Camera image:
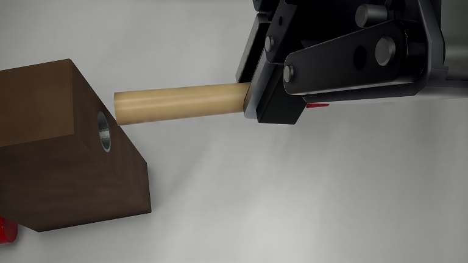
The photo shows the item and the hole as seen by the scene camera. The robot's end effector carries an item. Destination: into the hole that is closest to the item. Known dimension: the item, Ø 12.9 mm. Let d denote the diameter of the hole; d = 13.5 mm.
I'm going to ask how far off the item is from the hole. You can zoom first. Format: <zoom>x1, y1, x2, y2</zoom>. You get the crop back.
<zoom>30, 0, 230, 200</zoom>
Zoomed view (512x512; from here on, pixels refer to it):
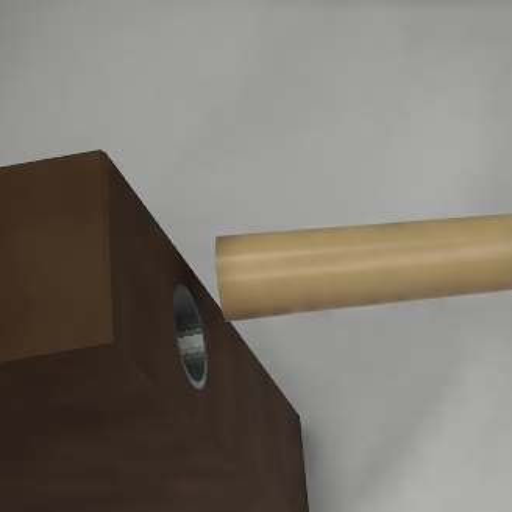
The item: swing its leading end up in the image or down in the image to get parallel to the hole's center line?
Down
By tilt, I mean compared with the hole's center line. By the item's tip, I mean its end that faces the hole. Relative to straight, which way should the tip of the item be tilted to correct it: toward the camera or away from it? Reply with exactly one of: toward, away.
away
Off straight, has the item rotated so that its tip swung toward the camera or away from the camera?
Toward the camera
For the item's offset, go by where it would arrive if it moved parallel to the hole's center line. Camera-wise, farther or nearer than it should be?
Farther
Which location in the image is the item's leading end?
[221, 279]
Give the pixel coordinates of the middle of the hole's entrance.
[190, 336]
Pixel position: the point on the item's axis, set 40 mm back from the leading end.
[486, 254]
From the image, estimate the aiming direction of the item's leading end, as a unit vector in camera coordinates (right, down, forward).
[-0.99, 0.10, -0.12]
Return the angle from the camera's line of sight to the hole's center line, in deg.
75°
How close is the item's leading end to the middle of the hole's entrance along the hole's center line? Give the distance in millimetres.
5 mm
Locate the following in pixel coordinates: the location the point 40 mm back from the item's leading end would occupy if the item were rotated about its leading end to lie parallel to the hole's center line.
[484, 233]
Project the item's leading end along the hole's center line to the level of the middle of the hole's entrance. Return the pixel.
[190, 284]
